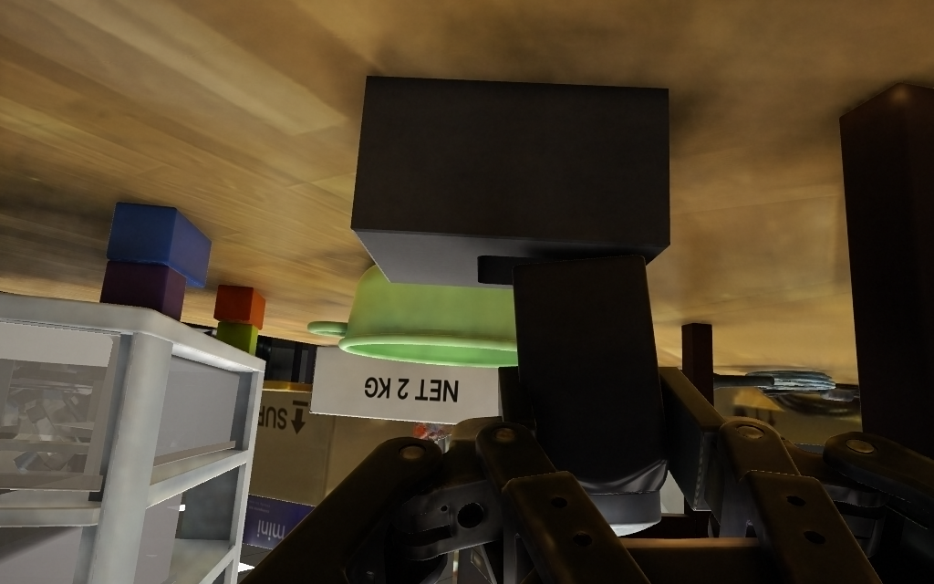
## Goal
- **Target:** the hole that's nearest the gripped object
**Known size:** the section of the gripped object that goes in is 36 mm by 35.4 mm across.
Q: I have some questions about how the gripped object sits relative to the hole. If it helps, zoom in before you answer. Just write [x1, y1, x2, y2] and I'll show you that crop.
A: [350, 144, 790, 584]
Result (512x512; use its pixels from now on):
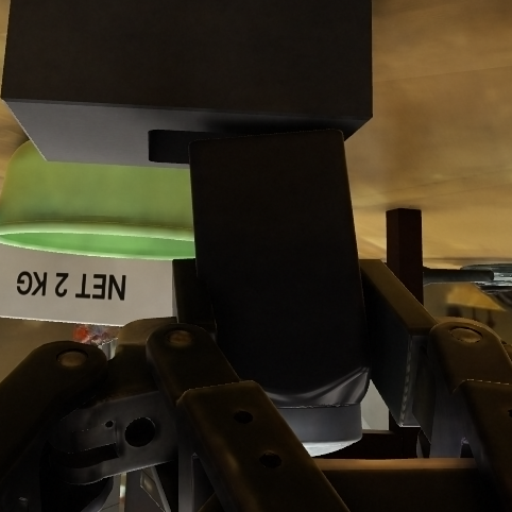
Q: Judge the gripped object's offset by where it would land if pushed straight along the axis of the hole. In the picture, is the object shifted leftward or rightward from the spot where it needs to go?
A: It's shifted rightward.
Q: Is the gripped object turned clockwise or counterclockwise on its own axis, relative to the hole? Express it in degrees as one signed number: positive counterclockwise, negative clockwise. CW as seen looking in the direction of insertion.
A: 11
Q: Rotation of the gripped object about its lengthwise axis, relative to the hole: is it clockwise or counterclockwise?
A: counterclockwise
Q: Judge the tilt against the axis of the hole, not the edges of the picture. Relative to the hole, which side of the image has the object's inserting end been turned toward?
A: Left
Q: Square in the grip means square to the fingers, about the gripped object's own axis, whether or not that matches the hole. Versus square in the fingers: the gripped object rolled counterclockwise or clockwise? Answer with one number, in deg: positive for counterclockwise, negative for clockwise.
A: 11
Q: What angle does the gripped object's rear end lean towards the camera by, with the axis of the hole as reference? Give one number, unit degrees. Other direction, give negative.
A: 3
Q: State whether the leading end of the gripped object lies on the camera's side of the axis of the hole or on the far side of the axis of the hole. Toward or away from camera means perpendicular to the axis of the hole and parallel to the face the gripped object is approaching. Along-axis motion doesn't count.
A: camera's side
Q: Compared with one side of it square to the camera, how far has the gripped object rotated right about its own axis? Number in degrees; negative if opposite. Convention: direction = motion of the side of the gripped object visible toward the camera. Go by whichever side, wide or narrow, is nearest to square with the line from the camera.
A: 0
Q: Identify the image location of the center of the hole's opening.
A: (218, 150)
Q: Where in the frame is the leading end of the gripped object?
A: (265, 154)
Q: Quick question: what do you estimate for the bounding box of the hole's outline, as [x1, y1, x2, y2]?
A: [147, 128, 305, 168]
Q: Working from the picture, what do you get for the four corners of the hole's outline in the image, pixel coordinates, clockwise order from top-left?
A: (147, 128), (305, 137), (276, 168), (148, 161)
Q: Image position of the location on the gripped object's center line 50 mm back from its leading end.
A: (280, 359)
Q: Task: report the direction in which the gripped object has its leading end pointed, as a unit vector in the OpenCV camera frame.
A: [-0.02, -0.97, 0.26]
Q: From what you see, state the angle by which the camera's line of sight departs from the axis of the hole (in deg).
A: 76 degrees
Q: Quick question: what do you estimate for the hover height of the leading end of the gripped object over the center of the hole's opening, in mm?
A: 4.2 mm
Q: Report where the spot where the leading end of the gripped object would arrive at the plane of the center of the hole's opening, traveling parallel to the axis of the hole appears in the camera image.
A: (265, 138)
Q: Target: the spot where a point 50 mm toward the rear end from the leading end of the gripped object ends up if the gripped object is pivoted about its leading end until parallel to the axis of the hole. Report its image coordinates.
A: (260, 358)
